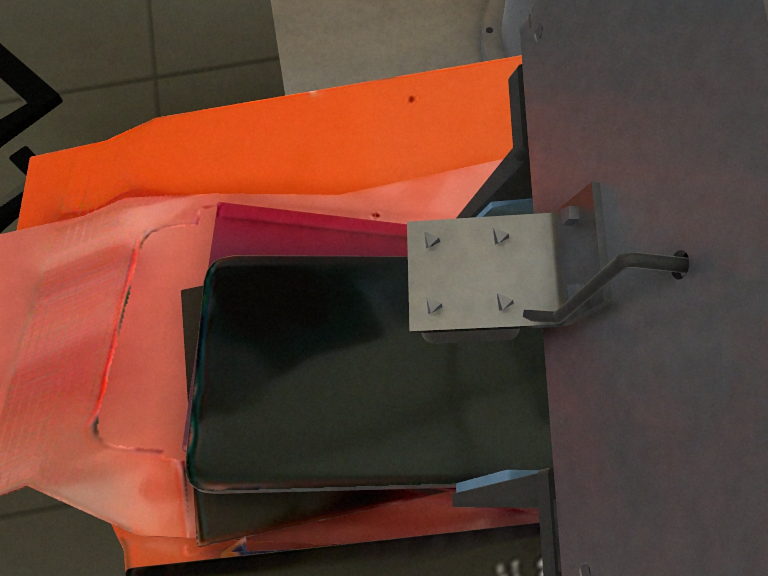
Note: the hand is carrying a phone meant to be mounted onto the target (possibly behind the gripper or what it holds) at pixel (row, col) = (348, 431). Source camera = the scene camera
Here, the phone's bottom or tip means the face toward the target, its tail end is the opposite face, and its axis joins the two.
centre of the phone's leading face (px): [426, 367]
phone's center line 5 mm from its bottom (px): [425, 363]
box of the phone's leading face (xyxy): [194, 262, 672, 493]
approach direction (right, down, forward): [0.03, 0.37, 0.93]
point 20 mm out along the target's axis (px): [433, 329]
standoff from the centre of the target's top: 6.1 mm
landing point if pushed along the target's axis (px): [425, 372]
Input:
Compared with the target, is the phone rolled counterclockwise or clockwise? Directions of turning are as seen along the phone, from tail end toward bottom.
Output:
counterclockwise
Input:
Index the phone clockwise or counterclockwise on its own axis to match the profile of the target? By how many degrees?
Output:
clockwise, 9 degrees
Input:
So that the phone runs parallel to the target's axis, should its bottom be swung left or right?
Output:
left
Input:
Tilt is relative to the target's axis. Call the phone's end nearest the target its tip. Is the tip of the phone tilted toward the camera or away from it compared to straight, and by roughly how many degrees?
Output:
Away from the camera, 2°
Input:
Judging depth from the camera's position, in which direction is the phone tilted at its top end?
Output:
Toward the camera's position
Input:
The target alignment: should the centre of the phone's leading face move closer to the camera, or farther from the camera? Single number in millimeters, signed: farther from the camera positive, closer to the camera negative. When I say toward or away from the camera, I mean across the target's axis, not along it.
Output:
8.9
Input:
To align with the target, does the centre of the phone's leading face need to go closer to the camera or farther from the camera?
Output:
farther
